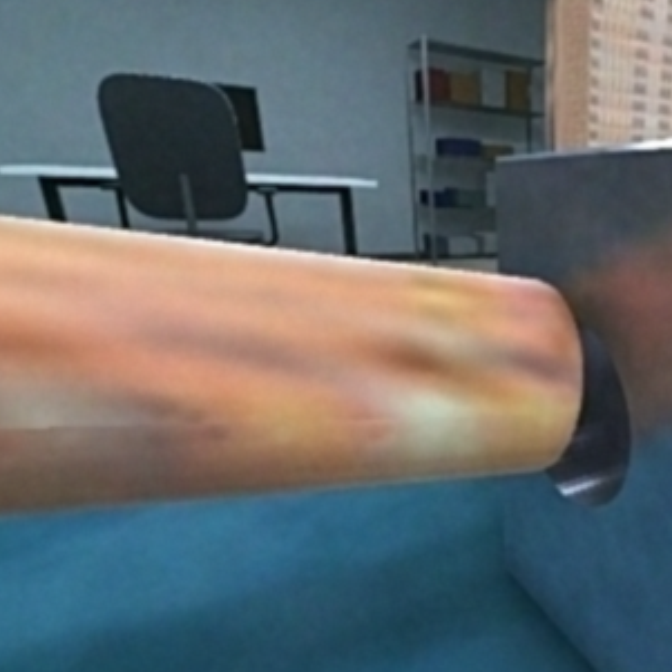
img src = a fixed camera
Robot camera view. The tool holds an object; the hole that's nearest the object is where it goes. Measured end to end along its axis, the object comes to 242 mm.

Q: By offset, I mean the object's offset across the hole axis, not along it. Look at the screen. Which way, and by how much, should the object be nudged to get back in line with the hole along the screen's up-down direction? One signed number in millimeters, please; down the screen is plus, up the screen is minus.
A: +5.9 mm
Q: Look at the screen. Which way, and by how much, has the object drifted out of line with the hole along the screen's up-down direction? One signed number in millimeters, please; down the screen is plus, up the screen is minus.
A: -5.9 mm
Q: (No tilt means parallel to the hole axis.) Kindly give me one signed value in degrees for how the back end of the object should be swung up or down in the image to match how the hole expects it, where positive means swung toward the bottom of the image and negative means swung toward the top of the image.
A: +10°
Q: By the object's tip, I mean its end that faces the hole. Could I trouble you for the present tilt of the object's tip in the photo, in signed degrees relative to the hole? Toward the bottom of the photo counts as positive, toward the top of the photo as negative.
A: +10°
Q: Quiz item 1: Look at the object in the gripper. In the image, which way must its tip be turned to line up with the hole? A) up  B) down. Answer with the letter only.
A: A
